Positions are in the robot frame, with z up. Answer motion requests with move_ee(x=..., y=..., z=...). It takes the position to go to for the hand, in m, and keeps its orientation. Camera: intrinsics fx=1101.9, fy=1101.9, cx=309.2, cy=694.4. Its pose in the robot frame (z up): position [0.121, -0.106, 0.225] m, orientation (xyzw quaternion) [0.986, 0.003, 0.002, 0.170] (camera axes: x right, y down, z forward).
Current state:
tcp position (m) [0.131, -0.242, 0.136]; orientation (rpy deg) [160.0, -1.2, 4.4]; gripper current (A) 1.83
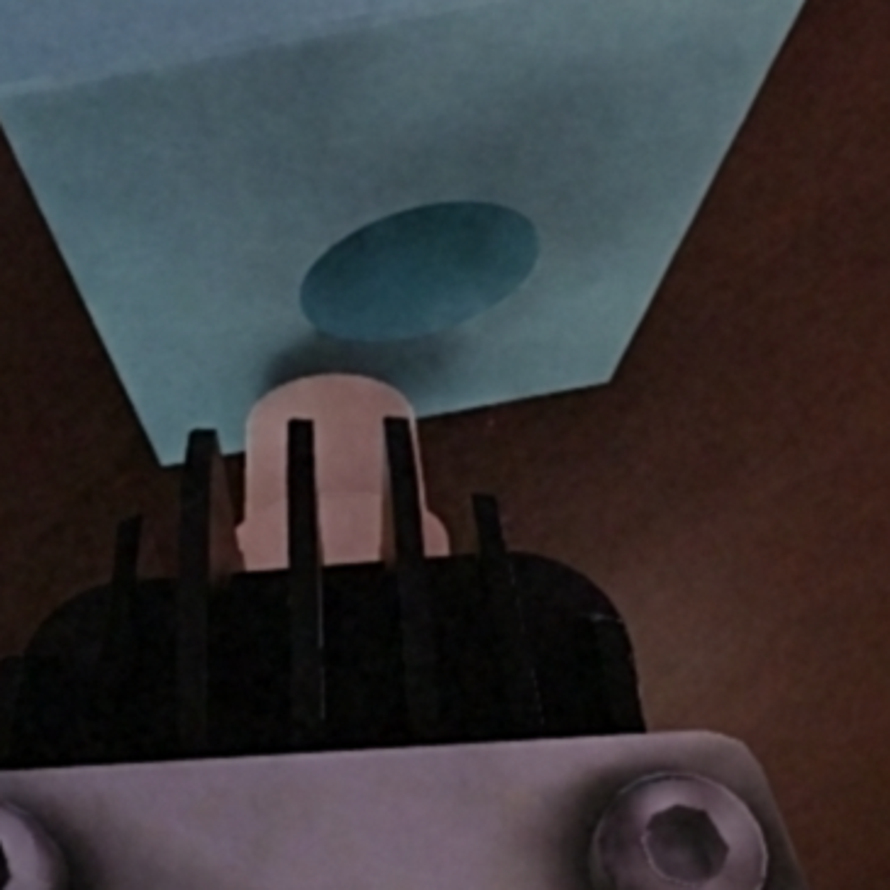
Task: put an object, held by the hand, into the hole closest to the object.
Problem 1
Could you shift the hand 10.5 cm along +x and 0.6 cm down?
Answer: move_ee(x=0.236, y=-0.242, z=0.130)
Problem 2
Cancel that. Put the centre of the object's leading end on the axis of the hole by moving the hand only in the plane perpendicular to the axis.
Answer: move_ee(x=0.144, y=-0.230, z=0.152)
